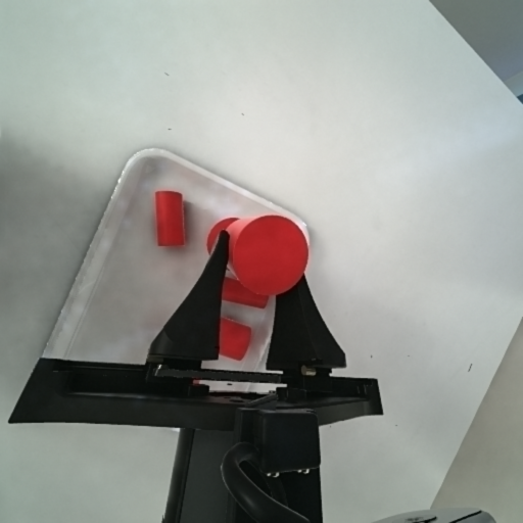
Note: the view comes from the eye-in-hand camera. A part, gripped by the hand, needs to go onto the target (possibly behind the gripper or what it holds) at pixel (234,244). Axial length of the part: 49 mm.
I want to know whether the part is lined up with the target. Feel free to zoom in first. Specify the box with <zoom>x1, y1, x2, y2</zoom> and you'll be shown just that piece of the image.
<zoom>170, 190, 310, 330</zoom>
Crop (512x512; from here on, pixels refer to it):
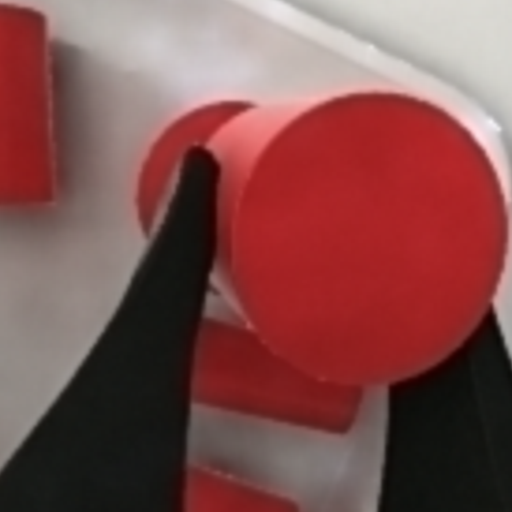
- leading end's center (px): (293,210)
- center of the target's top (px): (236,199)
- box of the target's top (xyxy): [137, 100, 332, 296]
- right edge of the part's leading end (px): (393,208)
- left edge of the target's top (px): (135,199)
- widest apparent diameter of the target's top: 198 px
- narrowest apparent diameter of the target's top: 193 px
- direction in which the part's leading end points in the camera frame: [-0.31, -0.16, 0.94]
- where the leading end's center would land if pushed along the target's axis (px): (280,209)

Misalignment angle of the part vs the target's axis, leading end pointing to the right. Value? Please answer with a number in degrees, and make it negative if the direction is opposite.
-6

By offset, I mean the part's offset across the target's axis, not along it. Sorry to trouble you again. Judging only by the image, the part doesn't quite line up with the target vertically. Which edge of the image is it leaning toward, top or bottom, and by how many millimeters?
Bottom, 2.3 mm

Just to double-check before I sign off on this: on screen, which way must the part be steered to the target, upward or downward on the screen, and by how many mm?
Upward, 2.3 mm

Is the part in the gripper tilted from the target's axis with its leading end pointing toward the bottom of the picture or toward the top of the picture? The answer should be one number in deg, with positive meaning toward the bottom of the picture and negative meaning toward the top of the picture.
-5

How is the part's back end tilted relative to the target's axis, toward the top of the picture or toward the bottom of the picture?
down

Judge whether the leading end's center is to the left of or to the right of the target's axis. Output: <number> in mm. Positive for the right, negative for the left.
10.0

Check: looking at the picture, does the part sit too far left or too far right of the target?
Too far right
